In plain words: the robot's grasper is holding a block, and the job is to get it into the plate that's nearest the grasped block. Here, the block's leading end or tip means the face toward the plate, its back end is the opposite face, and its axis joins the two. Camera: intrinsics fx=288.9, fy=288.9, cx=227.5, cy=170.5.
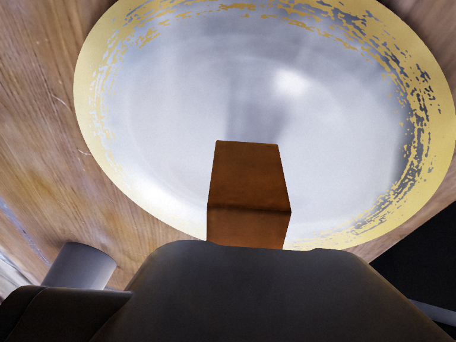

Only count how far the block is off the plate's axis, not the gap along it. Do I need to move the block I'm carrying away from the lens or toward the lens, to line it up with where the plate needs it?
I need to move it away from the lens.

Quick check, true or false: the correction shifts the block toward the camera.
False

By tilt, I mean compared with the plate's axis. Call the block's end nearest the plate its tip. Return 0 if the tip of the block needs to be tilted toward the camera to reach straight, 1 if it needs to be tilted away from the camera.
0

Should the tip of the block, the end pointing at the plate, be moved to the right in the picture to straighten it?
Yes

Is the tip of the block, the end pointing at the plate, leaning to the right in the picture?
No

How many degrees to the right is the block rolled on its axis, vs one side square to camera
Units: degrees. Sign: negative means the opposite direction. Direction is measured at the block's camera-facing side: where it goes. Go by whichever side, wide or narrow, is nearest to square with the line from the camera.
4

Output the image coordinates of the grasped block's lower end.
(239, 207)

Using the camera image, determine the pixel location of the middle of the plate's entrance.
(242, 169)

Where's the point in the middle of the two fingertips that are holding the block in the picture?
(235, 251)

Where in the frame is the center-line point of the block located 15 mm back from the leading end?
(239, 225)

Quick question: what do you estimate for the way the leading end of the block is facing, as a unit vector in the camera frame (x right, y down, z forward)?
[0.04, -0.59, 0.81]

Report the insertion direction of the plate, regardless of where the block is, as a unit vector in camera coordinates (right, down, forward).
[0.22, -0.73, 0.65]

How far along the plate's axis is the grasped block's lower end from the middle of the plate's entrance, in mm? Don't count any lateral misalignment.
38.4 mm

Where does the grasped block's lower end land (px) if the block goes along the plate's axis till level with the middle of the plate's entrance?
(249, 165)

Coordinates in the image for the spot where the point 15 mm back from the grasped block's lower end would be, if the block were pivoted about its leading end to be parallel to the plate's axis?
(235, 227)

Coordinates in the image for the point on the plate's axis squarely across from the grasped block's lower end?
(232, 211)
